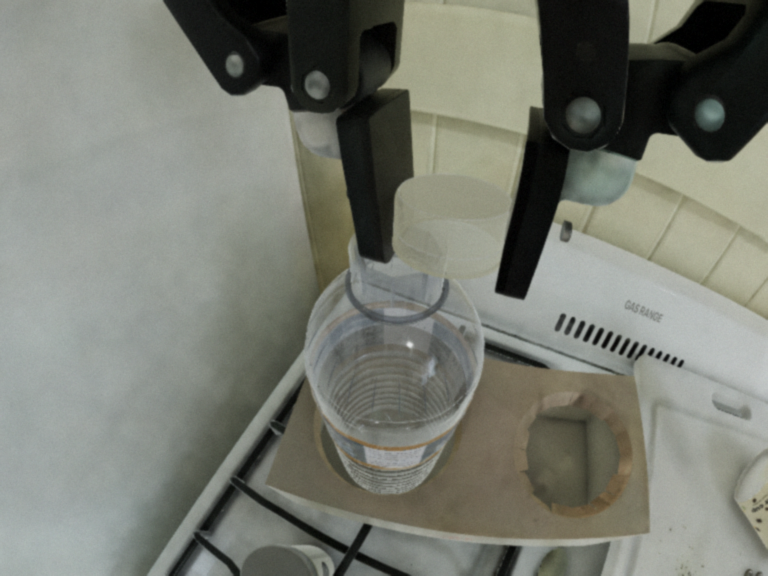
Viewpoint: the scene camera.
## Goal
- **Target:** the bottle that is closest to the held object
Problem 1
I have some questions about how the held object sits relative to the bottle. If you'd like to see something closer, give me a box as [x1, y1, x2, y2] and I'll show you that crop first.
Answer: [290, 100, 590, 400]
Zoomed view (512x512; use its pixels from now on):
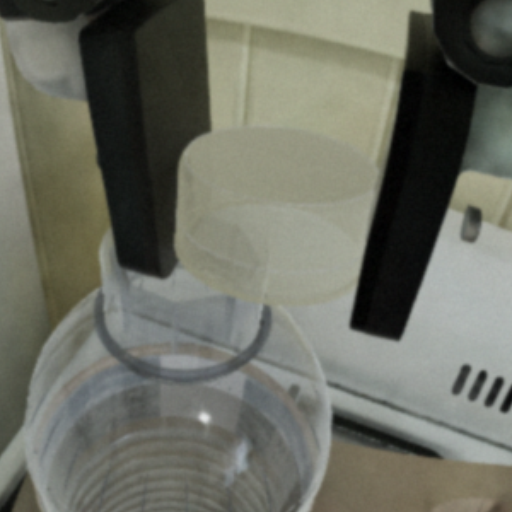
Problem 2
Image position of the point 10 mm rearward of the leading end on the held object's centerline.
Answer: (280, 181)
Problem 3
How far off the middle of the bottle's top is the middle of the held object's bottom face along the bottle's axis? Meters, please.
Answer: 0.0037 m
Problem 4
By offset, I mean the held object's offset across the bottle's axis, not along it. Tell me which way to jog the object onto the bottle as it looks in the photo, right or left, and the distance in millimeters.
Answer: Left, 12.3 millimeters
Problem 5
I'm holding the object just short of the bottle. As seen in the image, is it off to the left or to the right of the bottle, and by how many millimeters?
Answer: To the right, 12.3 mm
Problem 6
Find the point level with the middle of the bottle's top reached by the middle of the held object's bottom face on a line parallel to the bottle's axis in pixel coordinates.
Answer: (269, 265)
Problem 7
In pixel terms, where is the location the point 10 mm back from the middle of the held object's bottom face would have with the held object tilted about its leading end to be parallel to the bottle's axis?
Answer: (282, 186)
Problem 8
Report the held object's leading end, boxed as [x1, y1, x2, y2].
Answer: [174, 200, 370, 307]
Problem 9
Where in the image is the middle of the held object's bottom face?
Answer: (273, 245)
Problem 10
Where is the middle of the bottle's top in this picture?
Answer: (185, 255)
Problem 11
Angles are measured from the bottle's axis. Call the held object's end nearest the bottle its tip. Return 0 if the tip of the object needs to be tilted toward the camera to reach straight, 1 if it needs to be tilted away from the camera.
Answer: 1
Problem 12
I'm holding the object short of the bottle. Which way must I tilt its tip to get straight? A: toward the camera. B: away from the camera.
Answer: B
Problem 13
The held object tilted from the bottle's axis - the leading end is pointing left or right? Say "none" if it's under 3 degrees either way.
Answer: none
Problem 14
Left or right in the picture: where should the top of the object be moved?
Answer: Right
